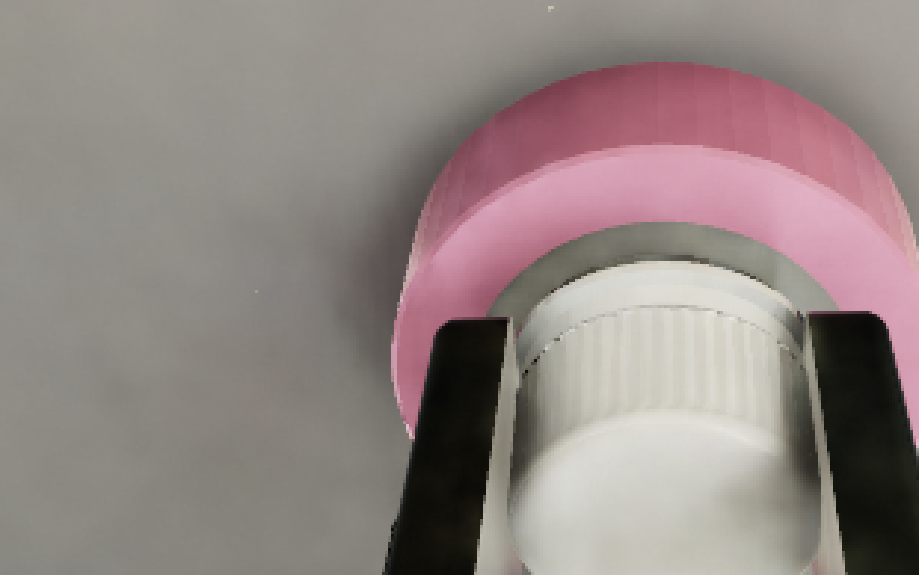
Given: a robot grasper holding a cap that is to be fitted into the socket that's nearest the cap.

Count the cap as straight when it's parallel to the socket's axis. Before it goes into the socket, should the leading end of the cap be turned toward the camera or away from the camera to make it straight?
away

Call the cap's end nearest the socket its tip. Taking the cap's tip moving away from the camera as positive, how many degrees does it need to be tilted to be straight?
8°

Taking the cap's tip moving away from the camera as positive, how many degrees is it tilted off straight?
-8°

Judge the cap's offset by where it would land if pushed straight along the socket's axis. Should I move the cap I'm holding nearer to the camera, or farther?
I should move it farther.

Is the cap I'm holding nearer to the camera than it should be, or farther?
It's nearer than it should be.
